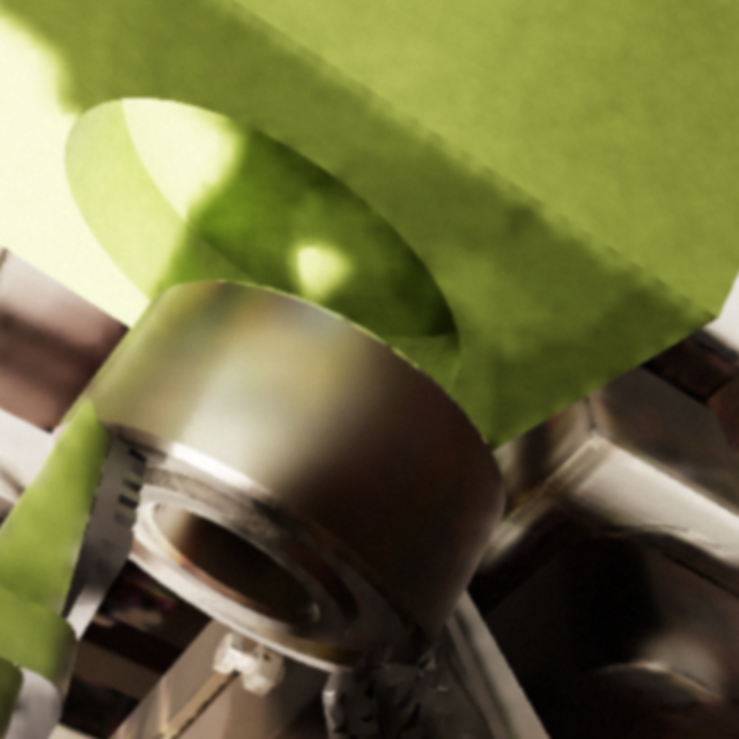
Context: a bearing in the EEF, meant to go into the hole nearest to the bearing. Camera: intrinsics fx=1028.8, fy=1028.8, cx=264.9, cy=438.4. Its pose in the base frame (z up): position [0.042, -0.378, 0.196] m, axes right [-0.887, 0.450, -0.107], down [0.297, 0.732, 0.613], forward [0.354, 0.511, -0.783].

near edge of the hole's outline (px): (308, 158)

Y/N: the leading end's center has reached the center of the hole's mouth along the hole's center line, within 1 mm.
no
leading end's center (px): (317, 420)
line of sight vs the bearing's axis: 64 deg

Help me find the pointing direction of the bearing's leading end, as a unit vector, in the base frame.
[-0.53, -0.14, -0.84]

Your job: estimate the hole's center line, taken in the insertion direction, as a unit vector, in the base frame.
[-0.56, -0.20, -0.81]

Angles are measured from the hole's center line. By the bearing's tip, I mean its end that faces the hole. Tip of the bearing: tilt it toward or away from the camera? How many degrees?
Toward, 4°
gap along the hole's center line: 10.3 mm

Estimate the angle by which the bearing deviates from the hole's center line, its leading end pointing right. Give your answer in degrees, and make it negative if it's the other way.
+1

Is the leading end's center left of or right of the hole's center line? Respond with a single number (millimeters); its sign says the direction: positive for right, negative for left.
+16.2

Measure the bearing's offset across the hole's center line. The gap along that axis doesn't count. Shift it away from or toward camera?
Toward

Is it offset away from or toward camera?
Away

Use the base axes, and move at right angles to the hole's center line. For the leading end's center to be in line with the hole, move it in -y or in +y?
-y
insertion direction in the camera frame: [0.49, -0.80, 0.33]
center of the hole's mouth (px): (254, 275)

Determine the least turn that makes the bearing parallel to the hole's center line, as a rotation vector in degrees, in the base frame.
[-3, 3, 1]
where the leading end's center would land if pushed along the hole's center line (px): (356, 355)
